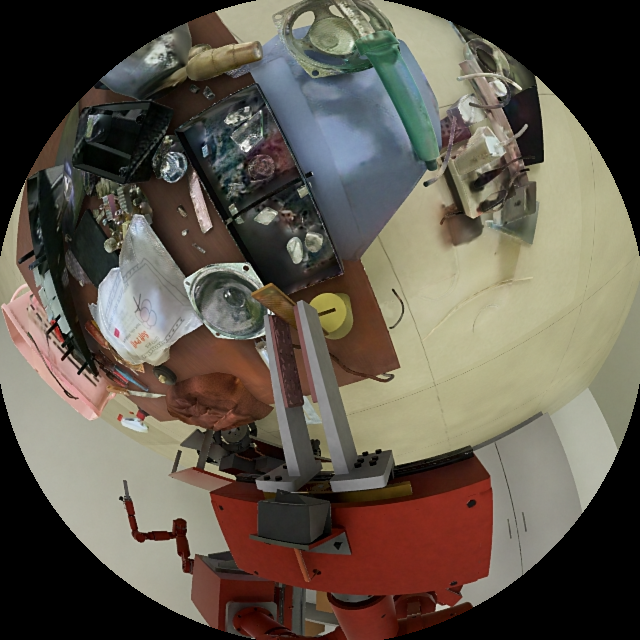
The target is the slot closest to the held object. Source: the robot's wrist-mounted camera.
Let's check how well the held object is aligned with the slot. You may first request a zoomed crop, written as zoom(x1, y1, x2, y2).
zoom(270, 280, 380, 390)
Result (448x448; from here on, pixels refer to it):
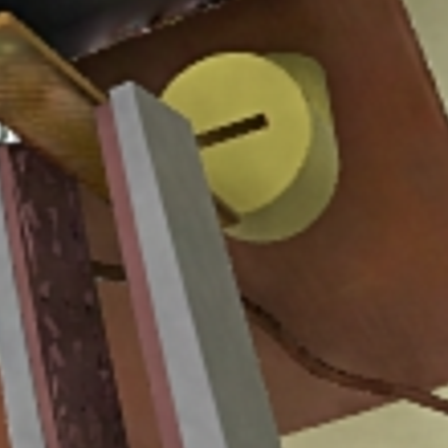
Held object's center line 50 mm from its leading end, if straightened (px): [89, 171]
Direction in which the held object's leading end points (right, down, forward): [0.42, 0.39, 0.82]
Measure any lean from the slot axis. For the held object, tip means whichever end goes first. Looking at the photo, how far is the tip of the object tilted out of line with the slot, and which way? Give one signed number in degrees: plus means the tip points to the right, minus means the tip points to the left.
7°
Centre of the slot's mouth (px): [226, 132]
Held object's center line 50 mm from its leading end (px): [58, 118]
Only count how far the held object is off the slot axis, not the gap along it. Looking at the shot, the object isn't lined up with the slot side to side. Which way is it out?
Left
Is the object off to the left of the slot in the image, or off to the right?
It's off to the left.
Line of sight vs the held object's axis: 32°
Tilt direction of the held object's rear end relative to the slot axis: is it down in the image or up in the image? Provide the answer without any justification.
Up
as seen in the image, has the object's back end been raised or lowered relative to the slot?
it's been raised.
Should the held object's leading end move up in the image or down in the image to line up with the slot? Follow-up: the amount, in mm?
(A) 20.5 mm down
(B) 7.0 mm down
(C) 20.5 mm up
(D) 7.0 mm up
C
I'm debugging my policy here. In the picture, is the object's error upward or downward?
Downward
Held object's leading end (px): [205, 233]
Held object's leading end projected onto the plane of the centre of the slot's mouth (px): [211, 237]
